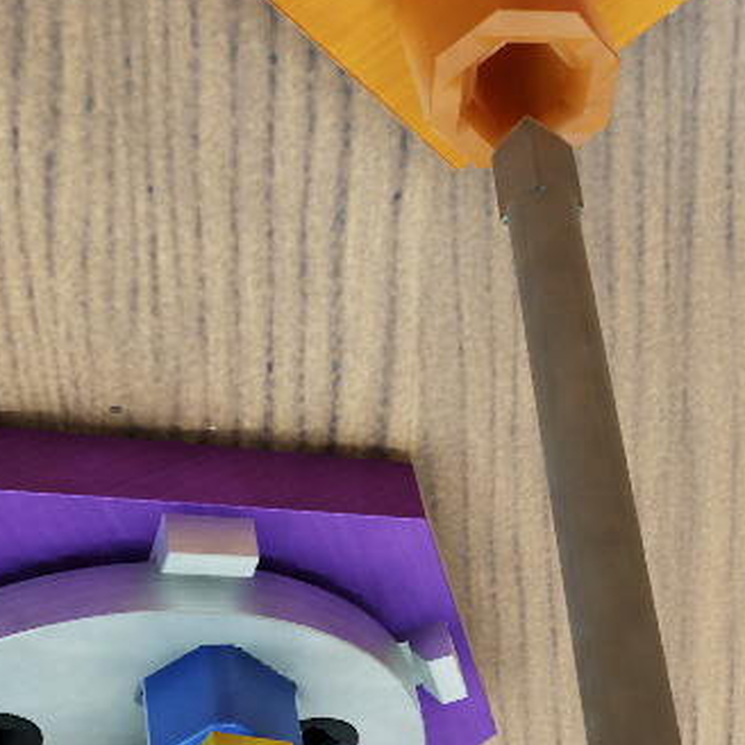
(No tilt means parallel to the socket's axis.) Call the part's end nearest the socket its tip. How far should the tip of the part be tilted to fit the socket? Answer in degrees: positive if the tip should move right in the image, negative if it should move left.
-7°
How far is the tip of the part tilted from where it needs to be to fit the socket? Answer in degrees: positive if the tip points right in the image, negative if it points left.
+7°
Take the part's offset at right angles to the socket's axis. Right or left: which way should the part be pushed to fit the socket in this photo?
It should be pushed to the right.
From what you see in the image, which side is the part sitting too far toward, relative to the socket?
The left
